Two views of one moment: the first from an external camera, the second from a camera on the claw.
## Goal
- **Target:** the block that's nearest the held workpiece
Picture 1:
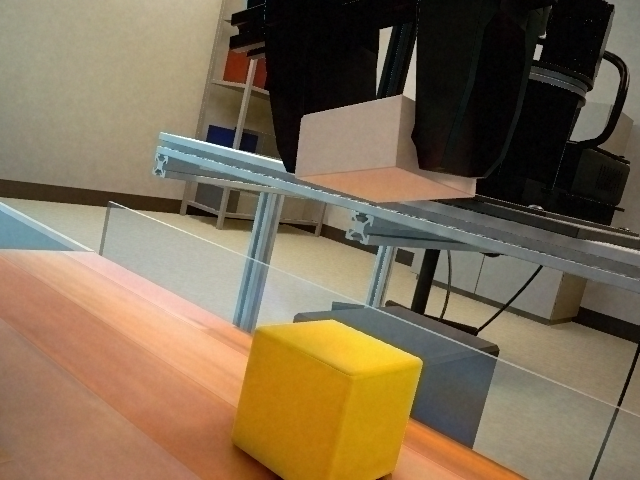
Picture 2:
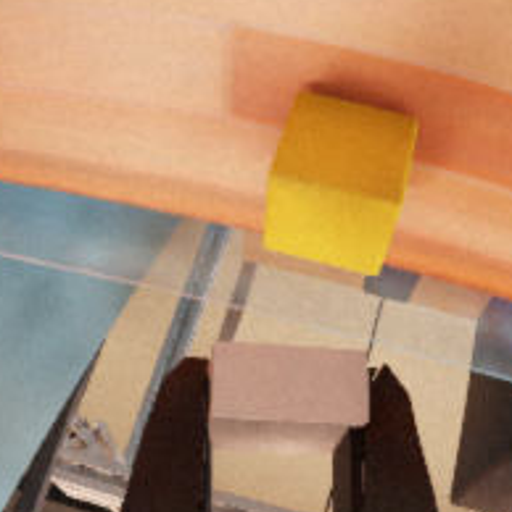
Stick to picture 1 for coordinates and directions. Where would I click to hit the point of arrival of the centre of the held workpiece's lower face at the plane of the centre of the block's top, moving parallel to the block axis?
[346, 345]
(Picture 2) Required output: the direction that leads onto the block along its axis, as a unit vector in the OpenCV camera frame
[0.26, -0.89, 0.36]
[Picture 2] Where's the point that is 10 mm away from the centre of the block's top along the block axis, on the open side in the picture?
[317, 263]
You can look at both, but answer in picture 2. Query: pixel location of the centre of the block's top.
[326, 229]
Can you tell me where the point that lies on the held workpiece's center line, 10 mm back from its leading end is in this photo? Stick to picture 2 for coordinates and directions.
[278, 416]
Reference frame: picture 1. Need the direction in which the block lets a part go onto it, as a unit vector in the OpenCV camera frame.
[-0.22, 0.97, 0.13]
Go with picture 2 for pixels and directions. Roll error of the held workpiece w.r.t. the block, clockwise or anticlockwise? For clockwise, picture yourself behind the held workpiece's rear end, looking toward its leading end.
Clockwise
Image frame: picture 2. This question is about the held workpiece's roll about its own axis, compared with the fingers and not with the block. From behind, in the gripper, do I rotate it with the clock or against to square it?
against
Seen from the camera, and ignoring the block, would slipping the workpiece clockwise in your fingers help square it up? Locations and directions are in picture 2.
No
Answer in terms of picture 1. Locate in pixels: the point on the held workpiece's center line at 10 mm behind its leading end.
[388, 144]
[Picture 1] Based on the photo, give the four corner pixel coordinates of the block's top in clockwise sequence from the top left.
[252, 324], [332, 317], [426, 359], [352, 375]
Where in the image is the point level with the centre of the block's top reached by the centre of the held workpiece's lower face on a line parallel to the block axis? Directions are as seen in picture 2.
[319, 227]
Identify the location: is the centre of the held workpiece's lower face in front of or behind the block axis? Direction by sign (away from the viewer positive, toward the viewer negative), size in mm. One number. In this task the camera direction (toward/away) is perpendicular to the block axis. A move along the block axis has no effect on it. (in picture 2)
0.0
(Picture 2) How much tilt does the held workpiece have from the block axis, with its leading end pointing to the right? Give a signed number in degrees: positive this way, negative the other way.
-14
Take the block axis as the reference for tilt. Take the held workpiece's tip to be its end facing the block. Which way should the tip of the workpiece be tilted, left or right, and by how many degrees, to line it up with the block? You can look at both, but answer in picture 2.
Right, 14 degrees
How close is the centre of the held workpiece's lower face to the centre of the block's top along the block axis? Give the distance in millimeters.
37.3 mm
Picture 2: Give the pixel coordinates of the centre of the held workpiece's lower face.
[279, 369]
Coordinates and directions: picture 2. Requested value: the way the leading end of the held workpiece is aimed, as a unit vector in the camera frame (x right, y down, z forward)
[0.02, -0.96, 0.27]
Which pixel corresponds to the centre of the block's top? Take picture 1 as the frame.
[340, 342]
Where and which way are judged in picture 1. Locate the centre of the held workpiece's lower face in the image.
[384, 187]
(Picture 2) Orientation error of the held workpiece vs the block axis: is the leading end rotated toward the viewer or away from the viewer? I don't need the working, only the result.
Toward
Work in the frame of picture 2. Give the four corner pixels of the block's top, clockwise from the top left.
[266, 172], [403, 206], [377, 279], [261, 250]
